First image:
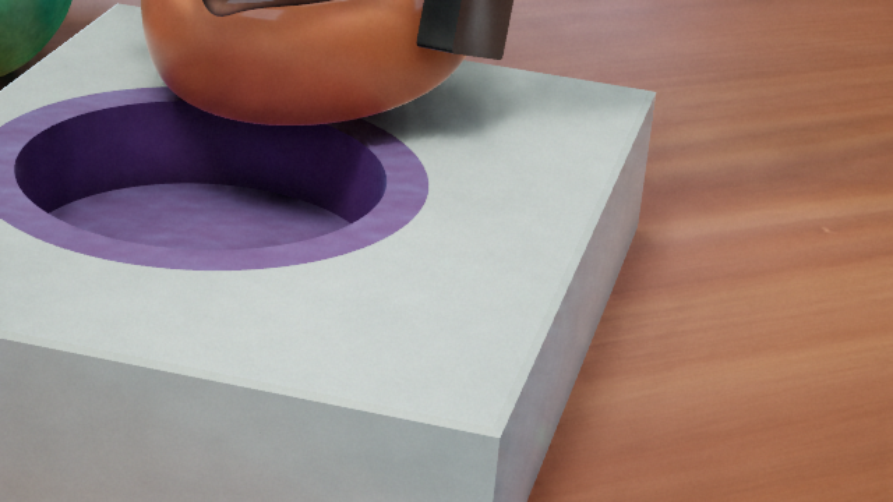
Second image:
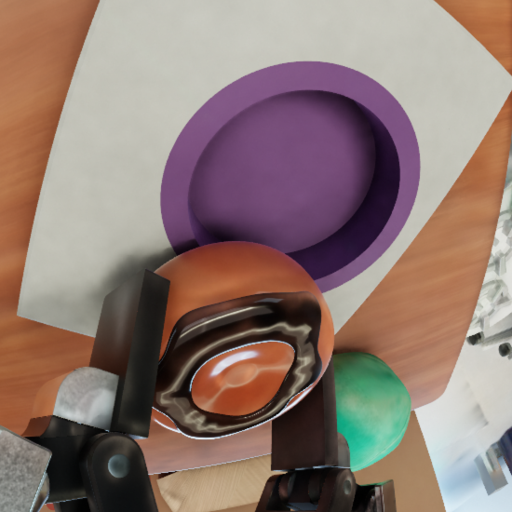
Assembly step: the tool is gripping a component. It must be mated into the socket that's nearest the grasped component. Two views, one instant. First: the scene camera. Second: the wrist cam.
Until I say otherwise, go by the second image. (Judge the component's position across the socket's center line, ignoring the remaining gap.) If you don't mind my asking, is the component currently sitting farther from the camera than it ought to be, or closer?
farther
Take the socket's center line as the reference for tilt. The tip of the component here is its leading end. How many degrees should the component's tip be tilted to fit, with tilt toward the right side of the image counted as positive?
10.9°
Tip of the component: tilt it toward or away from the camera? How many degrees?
Toward, 3.3°
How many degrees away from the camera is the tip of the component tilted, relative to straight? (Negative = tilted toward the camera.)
3.3°
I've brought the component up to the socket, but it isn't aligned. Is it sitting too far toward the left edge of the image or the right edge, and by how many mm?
The left edge, 33.2 mm
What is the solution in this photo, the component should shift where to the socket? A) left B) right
B
